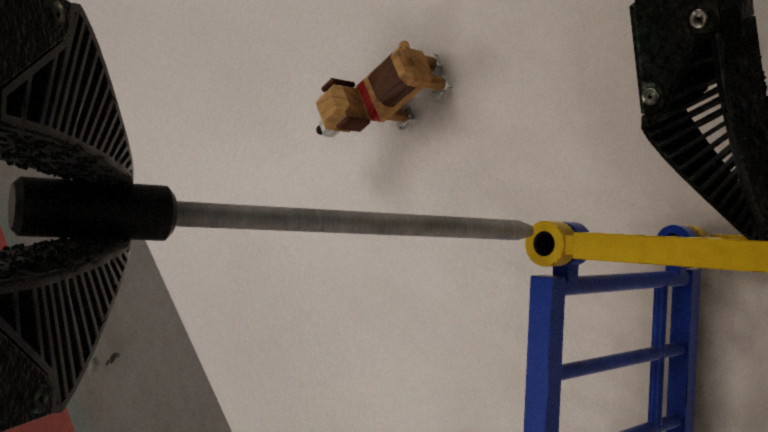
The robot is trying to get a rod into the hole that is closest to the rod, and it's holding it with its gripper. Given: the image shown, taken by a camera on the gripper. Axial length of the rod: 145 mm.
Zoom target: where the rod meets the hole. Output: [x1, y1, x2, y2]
[420, 150, 580, 310]
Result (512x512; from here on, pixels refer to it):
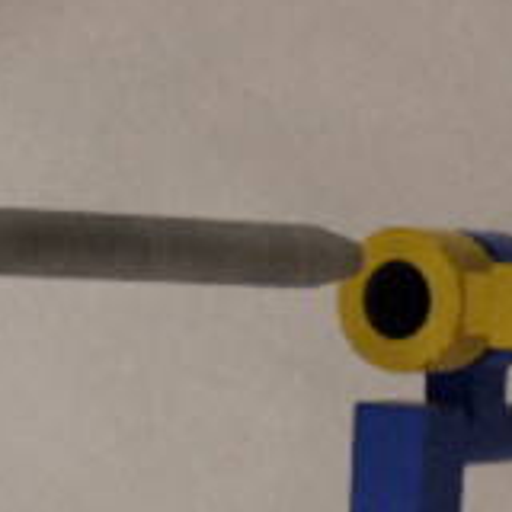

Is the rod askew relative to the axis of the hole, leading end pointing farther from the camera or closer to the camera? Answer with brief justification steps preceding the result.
If it were straight, the rod would be seen about 34° from end-on
It's seen about 50° from end-on
Its back end leans 50 - 34 = 16° farther from the camera, so its leading end points closer to the camera
Answer: Closer
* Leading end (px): (352, 258)
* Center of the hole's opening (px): (396, 299)
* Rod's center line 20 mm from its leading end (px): (180, 250)
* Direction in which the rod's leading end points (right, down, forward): [0.86, 0.05, 0.52]
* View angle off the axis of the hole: 33°
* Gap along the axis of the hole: 7.6 mm
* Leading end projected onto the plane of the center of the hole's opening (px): (396, 259)
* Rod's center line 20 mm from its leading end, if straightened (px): (225, 256)
